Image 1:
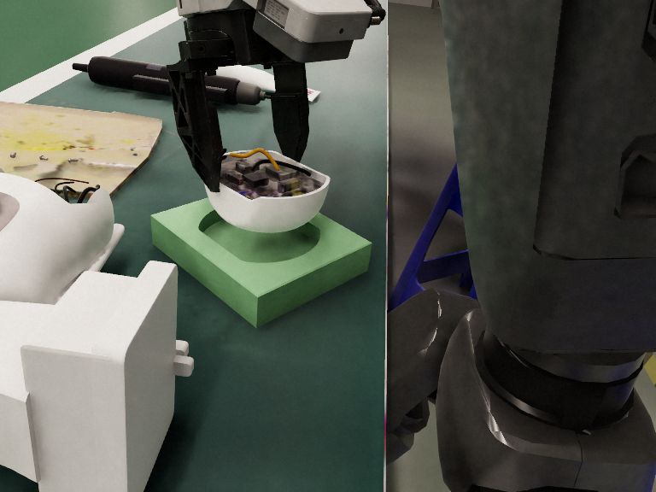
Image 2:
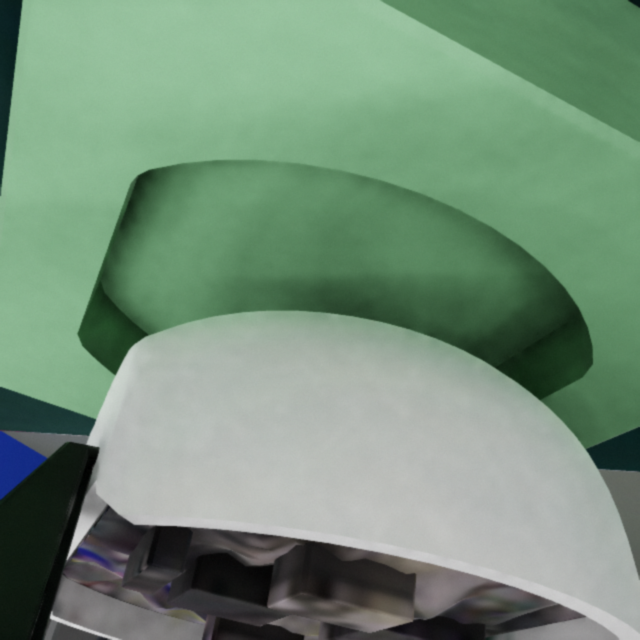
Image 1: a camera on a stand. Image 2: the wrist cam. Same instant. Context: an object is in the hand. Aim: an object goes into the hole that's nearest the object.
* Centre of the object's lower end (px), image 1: (264, 212)
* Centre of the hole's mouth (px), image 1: (260, 229)
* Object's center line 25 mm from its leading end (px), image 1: (266, 177)
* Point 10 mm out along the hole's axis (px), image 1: (260, 216)
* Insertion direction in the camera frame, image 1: [-0.10, 0.85, 0.52]
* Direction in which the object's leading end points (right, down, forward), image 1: [-0.10, 0.87, 0.48]
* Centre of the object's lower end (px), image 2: (327, 425)
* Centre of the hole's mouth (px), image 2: (311, 354)
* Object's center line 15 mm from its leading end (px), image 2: (313, 525)
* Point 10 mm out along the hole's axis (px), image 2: (298, 411)
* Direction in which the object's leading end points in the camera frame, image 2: [0.14, -0.82, 0.55]
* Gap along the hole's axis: 11.2 mm
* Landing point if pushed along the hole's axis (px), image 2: (340, 360)
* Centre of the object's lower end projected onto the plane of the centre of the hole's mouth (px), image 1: (264, 226)
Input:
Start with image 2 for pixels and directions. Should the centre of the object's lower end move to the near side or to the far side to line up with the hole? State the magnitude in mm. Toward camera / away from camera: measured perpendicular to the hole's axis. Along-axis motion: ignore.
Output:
0.2 mm to the near side
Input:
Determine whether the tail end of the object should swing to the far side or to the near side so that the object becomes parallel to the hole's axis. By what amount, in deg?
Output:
1.0 deg to the far side
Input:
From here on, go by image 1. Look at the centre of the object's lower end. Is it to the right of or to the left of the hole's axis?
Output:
Right
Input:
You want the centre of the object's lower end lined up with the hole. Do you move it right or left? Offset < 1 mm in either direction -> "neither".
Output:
Left
